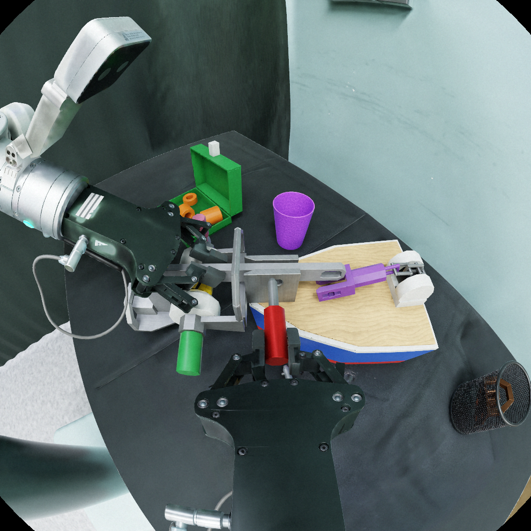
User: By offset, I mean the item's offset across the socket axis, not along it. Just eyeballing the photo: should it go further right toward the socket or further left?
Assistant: It should go further right.

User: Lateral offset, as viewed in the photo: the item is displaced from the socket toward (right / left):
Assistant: Left

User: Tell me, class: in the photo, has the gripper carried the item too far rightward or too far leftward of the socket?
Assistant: It has carried it too far leftward.

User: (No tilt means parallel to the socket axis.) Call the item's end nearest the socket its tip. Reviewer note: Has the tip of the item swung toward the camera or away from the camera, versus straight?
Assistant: The tip has swung 7° away from the camera.

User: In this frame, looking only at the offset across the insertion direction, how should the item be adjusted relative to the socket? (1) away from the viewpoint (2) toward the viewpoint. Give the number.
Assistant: 1

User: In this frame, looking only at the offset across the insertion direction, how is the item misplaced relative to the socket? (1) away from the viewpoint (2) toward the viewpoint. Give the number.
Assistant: 2
